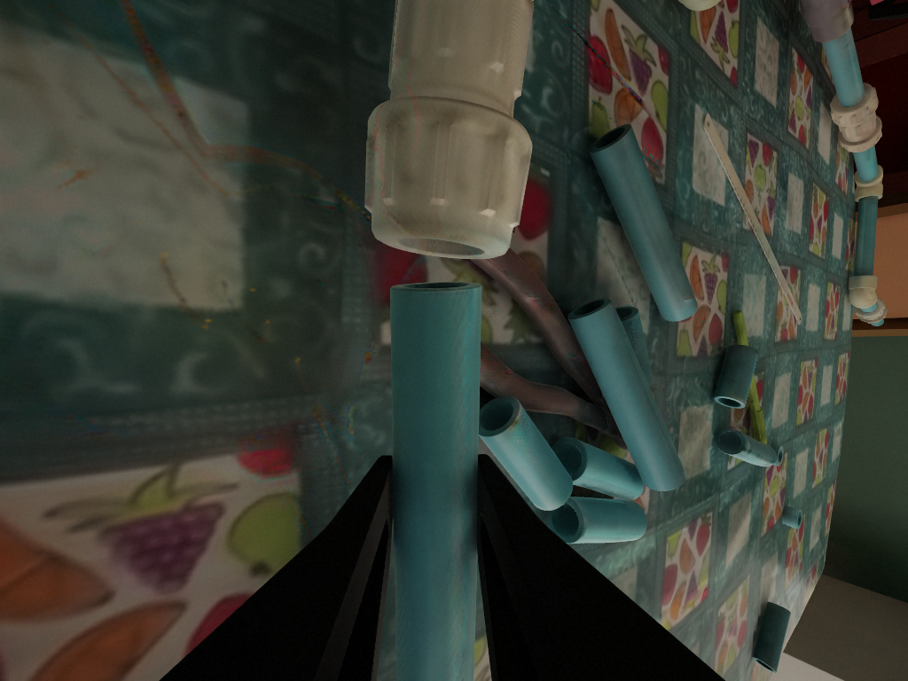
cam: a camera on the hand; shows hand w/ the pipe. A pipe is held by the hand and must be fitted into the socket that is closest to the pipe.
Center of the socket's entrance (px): (440, 248)
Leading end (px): (436, 282)
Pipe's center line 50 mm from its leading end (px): (434, 483)
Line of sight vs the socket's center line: 80.6 deg
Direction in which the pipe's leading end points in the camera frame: [0.01, -0.98, -0.18]
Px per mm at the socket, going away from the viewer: 0.6
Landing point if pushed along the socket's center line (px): (441, 238)
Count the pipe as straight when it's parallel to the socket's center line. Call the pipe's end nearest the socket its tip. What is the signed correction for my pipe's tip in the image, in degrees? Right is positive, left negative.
5.9°
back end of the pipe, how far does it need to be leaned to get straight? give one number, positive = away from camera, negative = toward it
-7.2°
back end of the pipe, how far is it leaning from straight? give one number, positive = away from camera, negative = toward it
+7.2°
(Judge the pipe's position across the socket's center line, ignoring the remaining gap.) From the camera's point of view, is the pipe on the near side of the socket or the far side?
The near side.
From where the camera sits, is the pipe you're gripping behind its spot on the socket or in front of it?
In front
